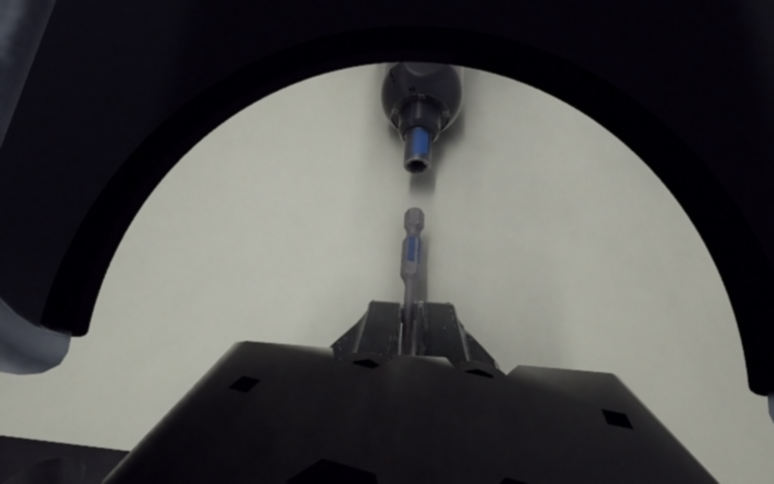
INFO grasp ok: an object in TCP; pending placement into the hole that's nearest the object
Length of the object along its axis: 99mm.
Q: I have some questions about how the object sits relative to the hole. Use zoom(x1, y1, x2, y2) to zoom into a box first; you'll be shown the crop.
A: zoom(330, 140, 490, 300)
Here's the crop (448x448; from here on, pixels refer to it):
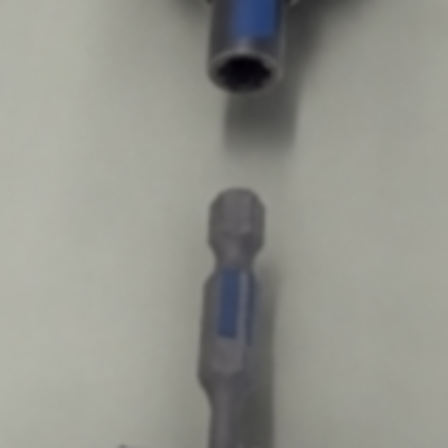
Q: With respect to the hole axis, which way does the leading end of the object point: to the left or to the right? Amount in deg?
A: 0 degrees
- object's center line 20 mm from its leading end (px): [229, 338]
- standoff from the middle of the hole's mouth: 19.1 mm
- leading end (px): [238, 199]
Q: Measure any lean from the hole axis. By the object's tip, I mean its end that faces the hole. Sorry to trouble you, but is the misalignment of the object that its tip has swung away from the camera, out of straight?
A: Yes
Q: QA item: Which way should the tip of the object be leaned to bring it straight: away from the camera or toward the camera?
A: The tip should be leaned 5° toward the camera.
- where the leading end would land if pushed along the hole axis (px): [245, 77]
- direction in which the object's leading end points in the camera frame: [0.09, -0.87, 0.48]
